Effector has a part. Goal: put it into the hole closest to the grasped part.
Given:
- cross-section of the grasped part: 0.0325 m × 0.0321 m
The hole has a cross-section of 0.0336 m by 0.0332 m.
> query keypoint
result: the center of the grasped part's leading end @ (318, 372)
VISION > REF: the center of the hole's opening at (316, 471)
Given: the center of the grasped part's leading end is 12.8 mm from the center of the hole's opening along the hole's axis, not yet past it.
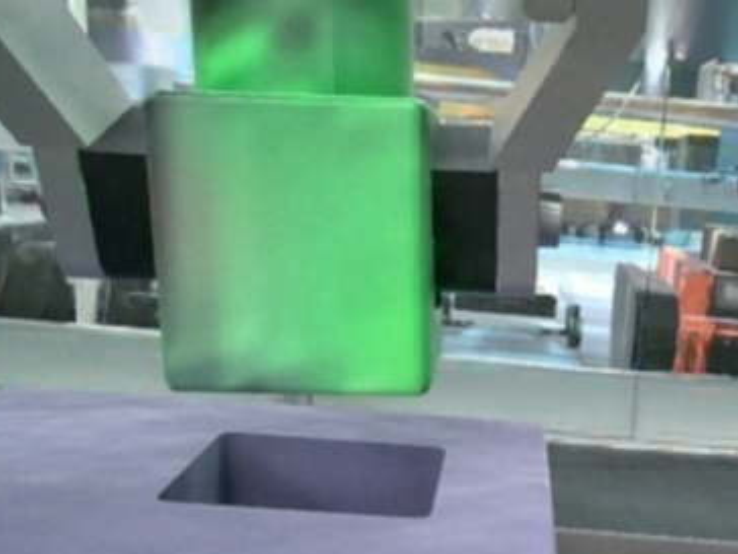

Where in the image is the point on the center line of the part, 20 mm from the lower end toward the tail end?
(312, 220)
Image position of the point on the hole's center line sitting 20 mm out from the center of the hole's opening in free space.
(318, 324)
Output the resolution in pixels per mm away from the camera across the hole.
2.2
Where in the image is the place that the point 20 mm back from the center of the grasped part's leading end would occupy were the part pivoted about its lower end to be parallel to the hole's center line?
(320, 221)
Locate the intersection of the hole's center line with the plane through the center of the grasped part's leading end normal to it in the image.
(318, 378)
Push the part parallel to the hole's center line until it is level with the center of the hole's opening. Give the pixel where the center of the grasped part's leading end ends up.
(316, 463)
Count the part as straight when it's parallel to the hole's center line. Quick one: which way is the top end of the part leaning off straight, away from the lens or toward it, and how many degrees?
Away from the lens, 1.5°
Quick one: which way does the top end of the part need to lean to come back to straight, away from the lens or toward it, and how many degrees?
Toward the lens, 1.5°
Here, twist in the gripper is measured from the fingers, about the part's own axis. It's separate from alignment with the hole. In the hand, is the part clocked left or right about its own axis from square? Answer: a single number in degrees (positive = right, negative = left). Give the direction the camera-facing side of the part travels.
0.7
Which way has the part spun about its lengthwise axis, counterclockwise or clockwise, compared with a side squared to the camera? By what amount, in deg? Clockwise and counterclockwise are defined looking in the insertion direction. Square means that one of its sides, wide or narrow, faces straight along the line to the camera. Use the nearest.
9.4° clockwise
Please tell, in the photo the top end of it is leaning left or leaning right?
left
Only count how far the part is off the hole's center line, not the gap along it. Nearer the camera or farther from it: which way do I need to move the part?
Nearer the camera.
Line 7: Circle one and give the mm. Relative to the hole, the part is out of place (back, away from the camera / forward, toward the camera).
Back, away from the camera, 3 mm
